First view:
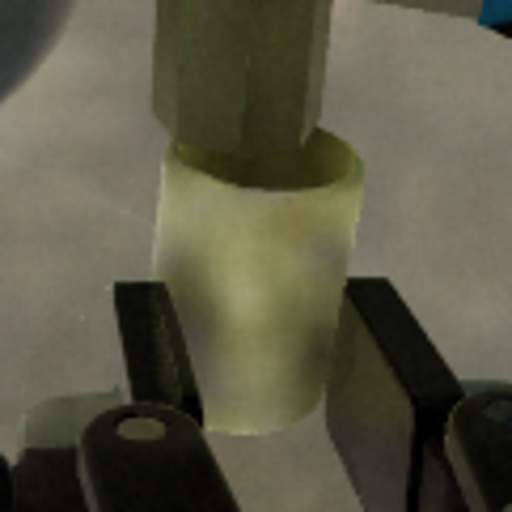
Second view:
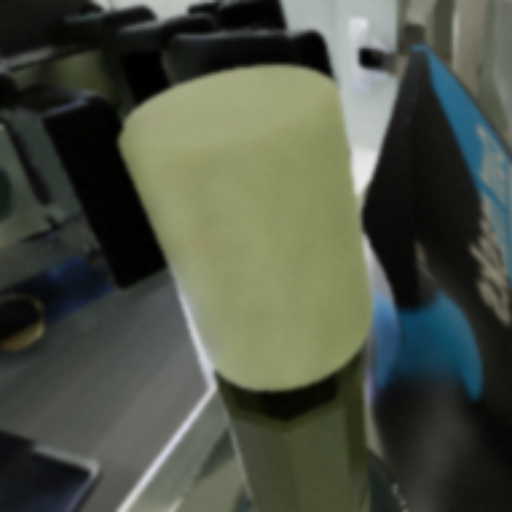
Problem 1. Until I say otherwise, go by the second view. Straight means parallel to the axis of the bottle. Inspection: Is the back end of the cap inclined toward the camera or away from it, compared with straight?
The back end is inclined 3.0° away from the camera.
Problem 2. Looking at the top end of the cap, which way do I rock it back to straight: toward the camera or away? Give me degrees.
Toward the camera, 3.0°
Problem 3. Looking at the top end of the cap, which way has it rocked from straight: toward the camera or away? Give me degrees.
Away from the camera, 3.0°
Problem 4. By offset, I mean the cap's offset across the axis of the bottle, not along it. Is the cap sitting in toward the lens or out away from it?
out
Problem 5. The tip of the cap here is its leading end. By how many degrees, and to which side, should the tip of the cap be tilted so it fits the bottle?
3.9° to the left
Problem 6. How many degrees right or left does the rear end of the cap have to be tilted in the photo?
3.9° right.
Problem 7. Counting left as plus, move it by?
1.3 mm
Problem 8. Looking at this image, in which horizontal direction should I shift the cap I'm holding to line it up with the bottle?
To the left.
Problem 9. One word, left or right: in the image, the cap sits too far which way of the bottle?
right
